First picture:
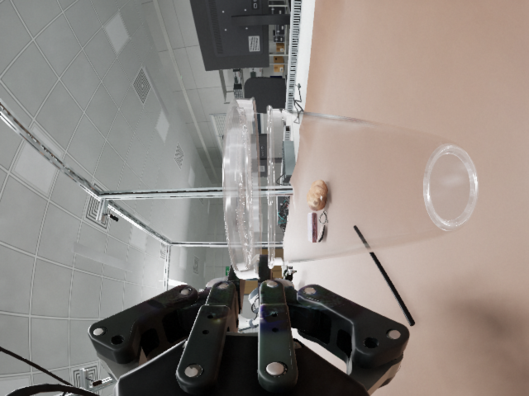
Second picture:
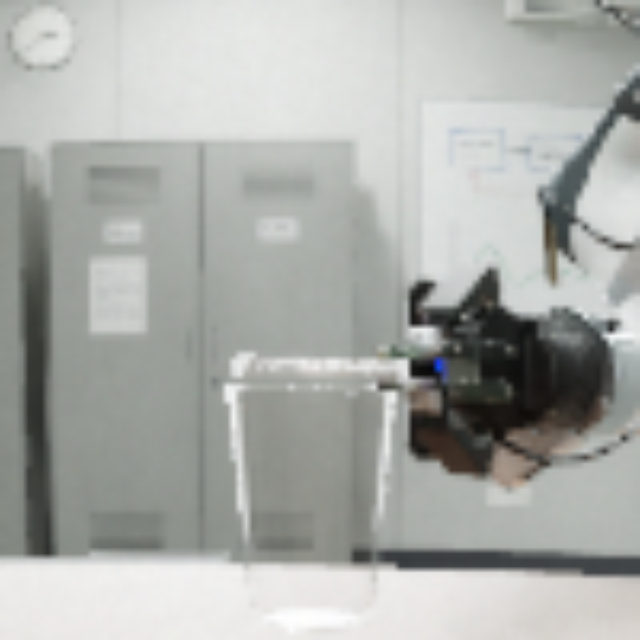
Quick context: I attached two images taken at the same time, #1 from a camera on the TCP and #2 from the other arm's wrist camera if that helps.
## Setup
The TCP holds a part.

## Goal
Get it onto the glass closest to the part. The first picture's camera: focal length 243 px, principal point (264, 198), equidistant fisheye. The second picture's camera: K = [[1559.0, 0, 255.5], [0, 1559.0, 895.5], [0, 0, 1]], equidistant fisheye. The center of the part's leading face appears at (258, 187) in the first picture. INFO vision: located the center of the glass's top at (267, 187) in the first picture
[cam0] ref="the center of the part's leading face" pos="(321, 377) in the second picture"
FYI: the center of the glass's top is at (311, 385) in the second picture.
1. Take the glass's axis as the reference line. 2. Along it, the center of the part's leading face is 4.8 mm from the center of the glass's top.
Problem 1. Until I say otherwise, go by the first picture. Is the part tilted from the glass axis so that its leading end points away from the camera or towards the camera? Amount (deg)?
0 degrees

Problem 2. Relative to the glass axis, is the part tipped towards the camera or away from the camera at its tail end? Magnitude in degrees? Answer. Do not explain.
0 degrees

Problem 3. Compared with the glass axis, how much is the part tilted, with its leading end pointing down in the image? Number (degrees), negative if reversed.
-1
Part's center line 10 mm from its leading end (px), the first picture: (241, 188)
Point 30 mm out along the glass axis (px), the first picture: (218, 188)
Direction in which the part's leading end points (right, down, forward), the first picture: [1.00, -0.04, -0.02]
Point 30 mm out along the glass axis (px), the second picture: (311, 334)
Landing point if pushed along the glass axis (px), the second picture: (321, 385)
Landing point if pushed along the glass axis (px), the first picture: (267, 187)

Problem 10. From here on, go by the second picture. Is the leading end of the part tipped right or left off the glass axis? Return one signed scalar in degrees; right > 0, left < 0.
-1
